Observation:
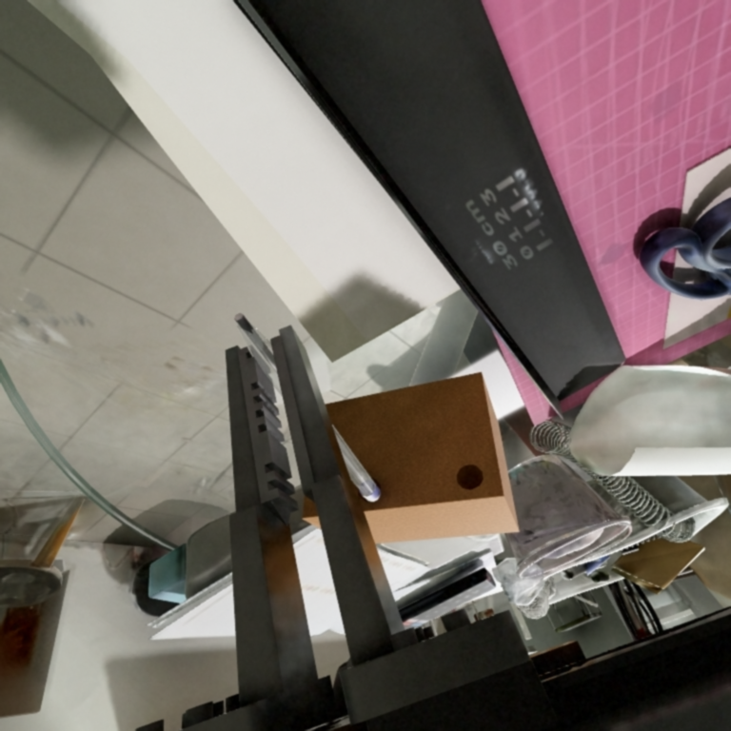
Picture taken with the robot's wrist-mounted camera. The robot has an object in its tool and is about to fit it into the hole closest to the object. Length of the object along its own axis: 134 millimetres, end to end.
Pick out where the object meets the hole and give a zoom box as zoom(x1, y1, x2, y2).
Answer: zoom(330, 440, 430, 540)
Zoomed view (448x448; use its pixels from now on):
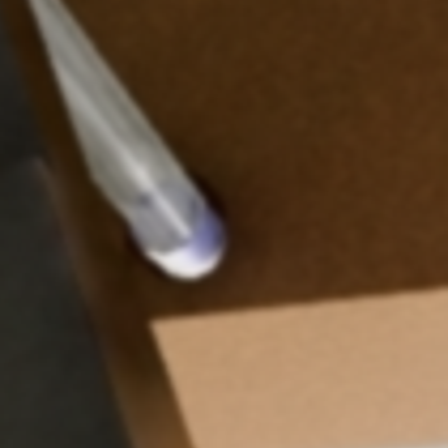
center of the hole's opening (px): [174, 225]
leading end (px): [191, 241]
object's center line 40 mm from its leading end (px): [86, 108]
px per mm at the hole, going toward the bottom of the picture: 8.8
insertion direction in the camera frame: [0.38, 0.54, 0.75]
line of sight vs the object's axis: 22°
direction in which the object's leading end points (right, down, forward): [0.26, 0.55, 0.79]
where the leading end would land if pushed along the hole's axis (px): [200, 249]
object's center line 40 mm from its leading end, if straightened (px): [33, 106]

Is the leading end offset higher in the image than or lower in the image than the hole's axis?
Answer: lower

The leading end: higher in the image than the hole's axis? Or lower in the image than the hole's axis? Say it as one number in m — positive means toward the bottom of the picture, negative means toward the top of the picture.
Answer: 0.0031

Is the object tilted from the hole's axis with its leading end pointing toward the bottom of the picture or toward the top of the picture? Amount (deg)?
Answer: up, 1°

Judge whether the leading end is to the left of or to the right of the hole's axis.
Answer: right

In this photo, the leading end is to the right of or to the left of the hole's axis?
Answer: right

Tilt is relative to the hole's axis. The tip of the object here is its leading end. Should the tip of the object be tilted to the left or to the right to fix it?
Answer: The tip should be tilted to the right.

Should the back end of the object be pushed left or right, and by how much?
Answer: Left, 8°
